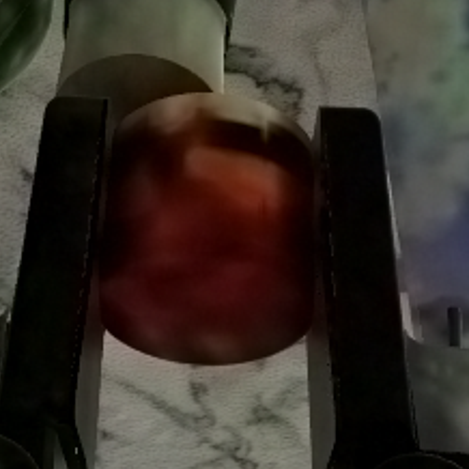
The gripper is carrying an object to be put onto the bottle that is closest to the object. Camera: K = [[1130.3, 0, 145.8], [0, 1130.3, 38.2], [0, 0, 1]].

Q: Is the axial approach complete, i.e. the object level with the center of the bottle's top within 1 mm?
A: No

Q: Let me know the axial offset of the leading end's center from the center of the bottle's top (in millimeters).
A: 8 mm

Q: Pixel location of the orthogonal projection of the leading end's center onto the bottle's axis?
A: [132, 165]

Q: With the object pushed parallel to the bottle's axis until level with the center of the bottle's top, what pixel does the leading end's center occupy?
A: [211, 117]

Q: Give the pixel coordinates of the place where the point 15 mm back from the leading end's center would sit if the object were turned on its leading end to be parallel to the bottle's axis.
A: [207, 261]

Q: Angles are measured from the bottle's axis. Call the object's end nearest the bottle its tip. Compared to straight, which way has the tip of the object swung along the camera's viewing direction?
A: Toward the camera

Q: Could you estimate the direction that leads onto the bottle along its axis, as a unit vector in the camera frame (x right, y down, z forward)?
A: [0.06, -0.62, 0.78]

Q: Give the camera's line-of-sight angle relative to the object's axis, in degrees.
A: 50.8 degrees

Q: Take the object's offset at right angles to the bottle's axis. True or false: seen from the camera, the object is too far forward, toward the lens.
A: True

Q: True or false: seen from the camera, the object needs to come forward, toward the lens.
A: False

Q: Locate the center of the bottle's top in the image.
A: [137, 120]

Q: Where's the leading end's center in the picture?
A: [210, 163]

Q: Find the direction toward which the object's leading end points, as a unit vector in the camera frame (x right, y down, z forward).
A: [0.08, -0.70, 0.71]

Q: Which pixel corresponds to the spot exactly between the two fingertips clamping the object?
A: [209, 144]

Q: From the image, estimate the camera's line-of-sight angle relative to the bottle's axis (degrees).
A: 42.8 degrees
